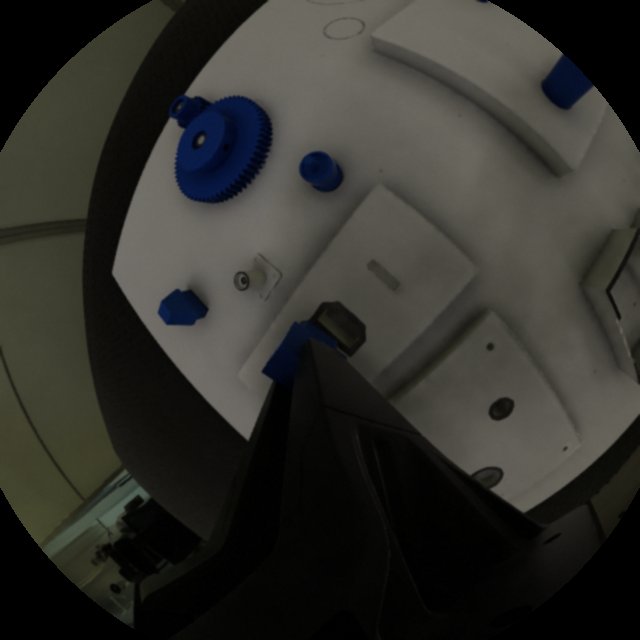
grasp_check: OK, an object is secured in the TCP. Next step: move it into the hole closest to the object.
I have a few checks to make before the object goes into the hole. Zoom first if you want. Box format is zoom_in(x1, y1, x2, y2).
zoom_in(290, 280, 410, 400)
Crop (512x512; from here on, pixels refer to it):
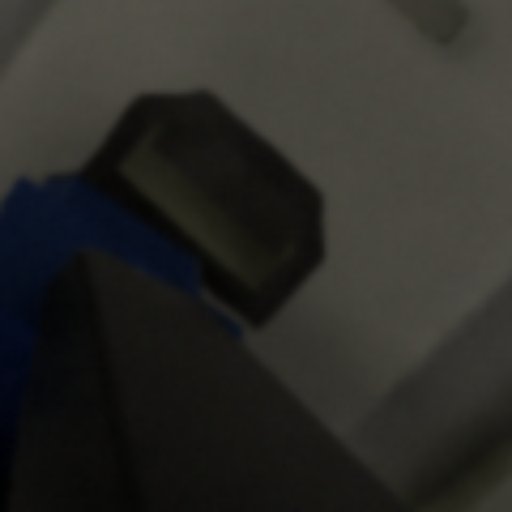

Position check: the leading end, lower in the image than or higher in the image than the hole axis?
Lower

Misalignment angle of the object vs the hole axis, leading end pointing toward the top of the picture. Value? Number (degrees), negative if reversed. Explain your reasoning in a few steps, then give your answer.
Leading end at (114, 244)
10 mm back along its center line: (93, 302)
If it were straight, that would be at (72, 283)
The difference has a component of 17.5 px toward the bottom of the picture
At about 11.66 px/mm, that's 17.5 / 11.66 = 1.5 mm
Its tail end leans asin(1.5 / 10) = 9° that way, so its leading end points toward the top of the picture
=> 9

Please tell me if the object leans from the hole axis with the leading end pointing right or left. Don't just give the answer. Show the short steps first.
Leading end at (114, 244)
10 mm back along its center line: (93, 302)
If it were straight, that would be at (72, 283)
The difference has a component of 19.8 px right
At about 11.81 px/mm, that's 19.8 / 11.81 = 1.7 mm
Its tail end leans asin(1.7 / 10) = 10° that way, so its leading end points left
=> Left

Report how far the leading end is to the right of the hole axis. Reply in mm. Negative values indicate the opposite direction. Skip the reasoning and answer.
-5.9
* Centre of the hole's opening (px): (214, 198)
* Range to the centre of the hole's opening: 10.2 cm
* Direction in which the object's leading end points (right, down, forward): [0.16, -0.40, 0.90]
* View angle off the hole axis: 22°
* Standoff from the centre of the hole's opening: 11.9 mm
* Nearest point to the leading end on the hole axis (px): (179, 236)
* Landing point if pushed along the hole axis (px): (155, 206)
